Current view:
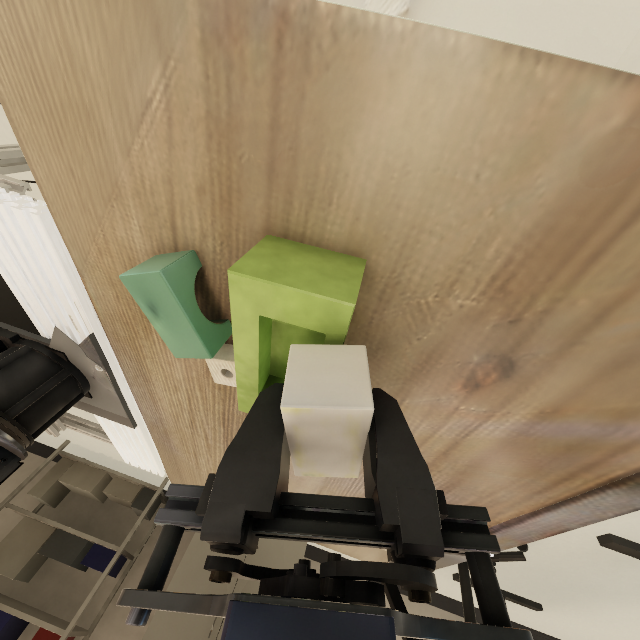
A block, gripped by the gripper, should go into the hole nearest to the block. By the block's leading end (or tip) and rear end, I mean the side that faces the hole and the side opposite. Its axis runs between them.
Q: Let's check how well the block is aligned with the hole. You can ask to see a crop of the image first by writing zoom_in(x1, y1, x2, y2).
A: zoom_in(210, 190, 540, 520)
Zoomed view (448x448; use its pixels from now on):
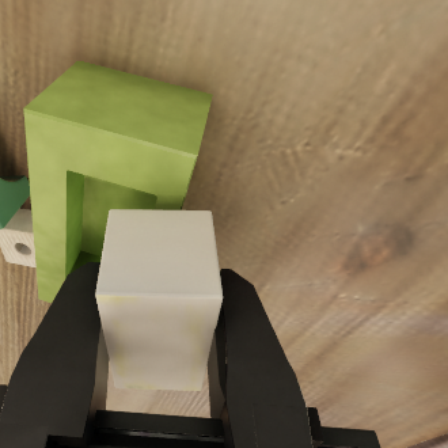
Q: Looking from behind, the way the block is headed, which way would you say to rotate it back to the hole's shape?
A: Clockwise.
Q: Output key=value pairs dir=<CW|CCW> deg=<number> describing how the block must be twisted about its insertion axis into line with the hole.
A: dir=CW deg=9.2
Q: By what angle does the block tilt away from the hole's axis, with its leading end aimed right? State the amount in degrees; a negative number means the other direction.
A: -12.5
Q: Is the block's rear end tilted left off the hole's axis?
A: No
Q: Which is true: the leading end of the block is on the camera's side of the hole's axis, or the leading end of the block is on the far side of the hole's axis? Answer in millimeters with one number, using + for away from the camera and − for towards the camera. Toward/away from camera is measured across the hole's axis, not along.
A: -6
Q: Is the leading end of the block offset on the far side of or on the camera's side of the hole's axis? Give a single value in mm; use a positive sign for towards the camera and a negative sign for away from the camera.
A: 6
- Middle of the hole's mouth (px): (104, 244)
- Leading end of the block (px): (159, 268)
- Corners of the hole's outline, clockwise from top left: (66, 169), (157, 195), (133, 301), (65, 280)
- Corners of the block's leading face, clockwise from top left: (109, 207), (211, 209), (196, 313), (122, 311)
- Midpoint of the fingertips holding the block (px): (160, 286)
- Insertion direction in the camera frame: [0.24, -0.59, 0.77]
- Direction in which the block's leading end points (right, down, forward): [0.03, -0.66, 0.75]
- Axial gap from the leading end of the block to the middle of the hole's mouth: 6 mm
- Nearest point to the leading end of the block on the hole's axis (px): (98, 256)
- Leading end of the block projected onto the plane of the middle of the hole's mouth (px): (163, 255)
